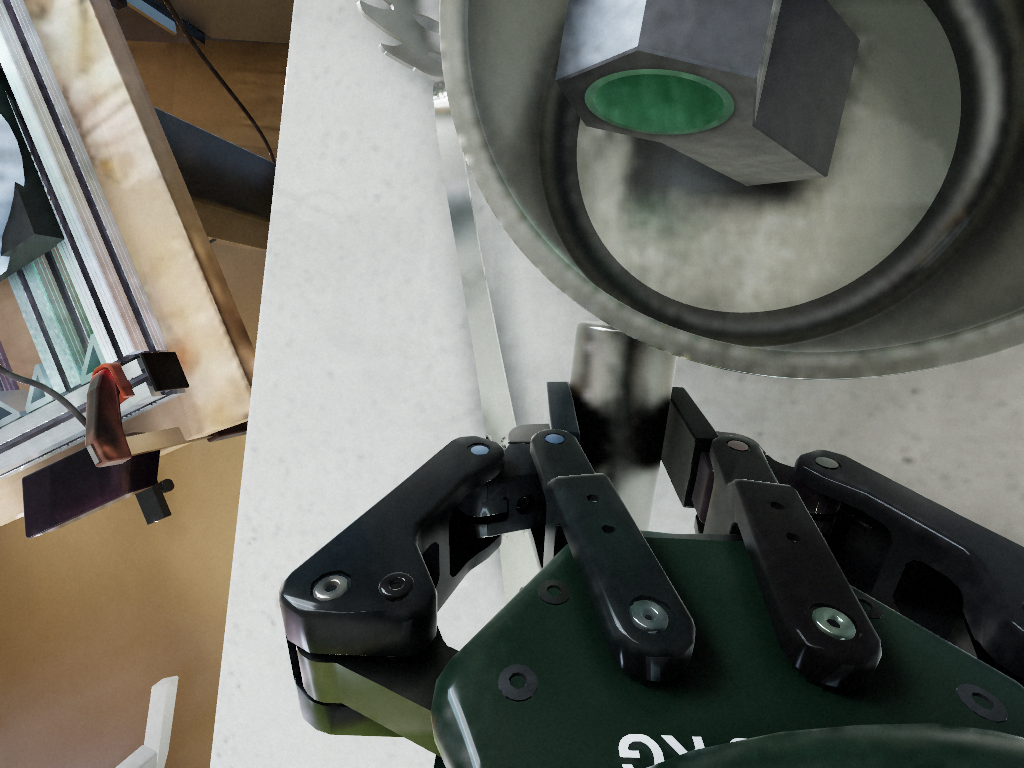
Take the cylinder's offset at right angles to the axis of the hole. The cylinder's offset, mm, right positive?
4.1 mm
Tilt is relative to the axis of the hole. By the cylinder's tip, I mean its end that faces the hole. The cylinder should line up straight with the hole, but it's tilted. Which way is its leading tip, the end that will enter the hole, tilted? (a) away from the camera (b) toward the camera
b
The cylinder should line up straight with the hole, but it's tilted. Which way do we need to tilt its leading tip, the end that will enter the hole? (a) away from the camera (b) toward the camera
a
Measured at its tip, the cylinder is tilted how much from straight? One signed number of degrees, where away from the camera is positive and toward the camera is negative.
-3.6°
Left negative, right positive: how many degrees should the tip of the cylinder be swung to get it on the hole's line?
3.3°
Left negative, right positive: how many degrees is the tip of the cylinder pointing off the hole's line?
-3.3°
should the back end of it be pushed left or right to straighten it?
left
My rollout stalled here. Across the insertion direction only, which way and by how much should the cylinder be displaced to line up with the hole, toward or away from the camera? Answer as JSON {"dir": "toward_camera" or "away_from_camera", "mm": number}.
{"dir": "toward_camera", "mm": 7.3}
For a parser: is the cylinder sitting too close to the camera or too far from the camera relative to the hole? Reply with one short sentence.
It is too far from the camera.
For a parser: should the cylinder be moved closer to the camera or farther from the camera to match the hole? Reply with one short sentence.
It should be moved closer to the camera.
